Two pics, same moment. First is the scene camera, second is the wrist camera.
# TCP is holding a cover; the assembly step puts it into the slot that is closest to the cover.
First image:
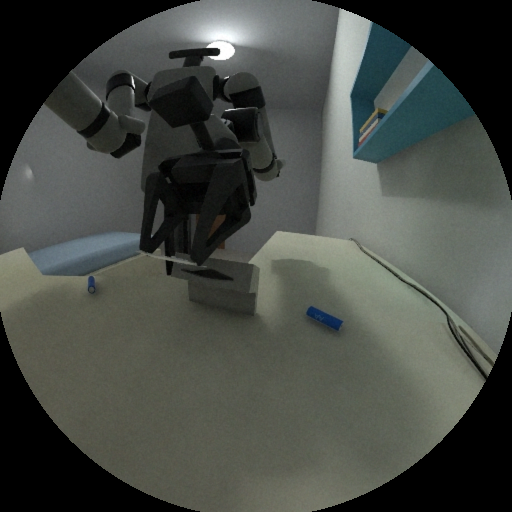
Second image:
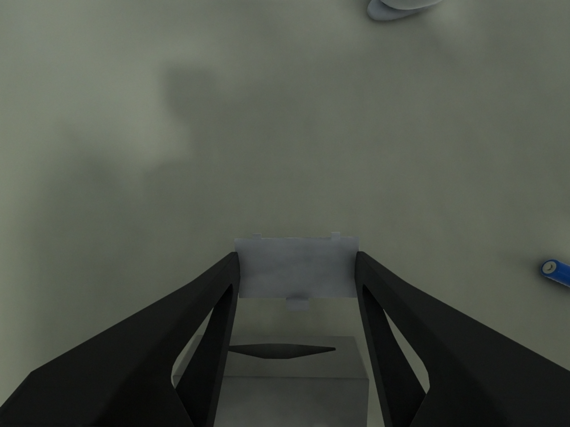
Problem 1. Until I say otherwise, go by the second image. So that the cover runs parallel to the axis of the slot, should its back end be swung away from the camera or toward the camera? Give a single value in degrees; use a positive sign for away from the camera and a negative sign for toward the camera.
1
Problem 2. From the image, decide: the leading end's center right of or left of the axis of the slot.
right
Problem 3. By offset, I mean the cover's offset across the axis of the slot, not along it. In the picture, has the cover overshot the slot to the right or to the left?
It has overshot to the right.
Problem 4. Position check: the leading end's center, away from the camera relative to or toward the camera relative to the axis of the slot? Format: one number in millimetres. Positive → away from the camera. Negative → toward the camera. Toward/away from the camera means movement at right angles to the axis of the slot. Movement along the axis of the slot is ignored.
-5.9
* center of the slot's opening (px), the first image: [205, 272]
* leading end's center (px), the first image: [182, 261]
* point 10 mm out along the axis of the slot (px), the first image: [201, 271]
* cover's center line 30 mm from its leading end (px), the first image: [162, 255]
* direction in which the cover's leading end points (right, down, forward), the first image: [0.17, 0.19, 0.97]
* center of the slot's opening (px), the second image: [276, 350]
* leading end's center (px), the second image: [297, 308]
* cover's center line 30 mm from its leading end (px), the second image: [296, 251]
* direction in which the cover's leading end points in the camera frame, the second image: [0.03, 0.97, 0.22]
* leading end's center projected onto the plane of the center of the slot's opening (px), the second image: [298, 358]
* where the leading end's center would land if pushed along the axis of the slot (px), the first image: [197, 266]
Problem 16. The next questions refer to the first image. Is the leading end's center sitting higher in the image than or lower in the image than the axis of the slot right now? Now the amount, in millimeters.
higher, 4.6 mm
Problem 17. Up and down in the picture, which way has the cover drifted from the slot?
Up
